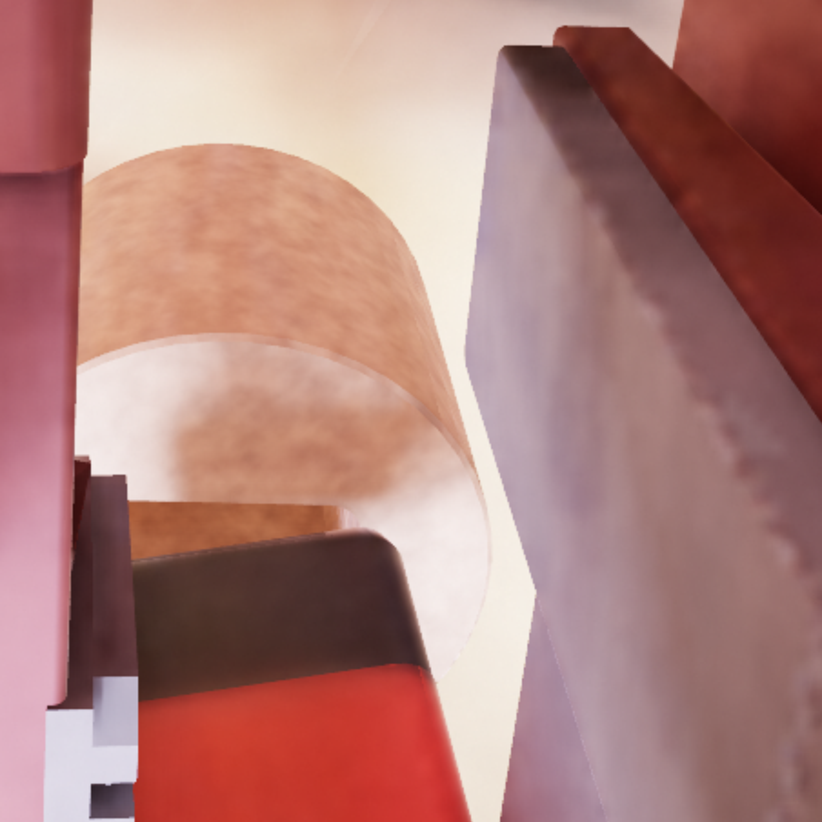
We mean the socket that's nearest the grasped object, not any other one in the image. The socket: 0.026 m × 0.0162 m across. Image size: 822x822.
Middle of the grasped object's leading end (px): [248, 599]
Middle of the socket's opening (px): [220, 573]
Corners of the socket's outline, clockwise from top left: [82, 499], [364, 506], [351, 644], [81, 638]
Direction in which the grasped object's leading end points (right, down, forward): [-0.10, -0.46, 0.88]
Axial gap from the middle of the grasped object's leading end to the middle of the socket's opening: 14.3 mm
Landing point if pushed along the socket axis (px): [244, 492]
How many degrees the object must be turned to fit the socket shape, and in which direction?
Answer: 9° clockwise
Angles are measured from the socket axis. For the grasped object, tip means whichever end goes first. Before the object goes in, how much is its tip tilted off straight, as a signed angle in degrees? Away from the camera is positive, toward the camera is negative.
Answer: -5°
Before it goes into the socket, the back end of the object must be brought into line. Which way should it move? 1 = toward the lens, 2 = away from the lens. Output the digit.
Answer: 1
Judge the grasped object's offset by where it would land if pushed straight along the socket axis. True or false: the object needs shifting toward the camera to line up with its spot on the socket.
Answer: False
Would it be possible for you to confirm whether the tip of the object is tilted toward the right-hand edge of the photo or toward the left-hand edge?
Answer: It is tilted toward the left-hand edge.
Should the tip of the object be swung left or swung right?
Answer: It should be swung right.
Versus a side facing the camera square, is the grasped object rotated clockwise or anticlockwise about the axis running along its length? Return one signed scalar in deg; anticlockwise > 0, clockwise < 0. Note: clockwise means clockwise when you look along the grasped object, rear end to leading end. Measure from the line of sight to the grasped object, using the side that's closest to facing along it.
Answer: 0
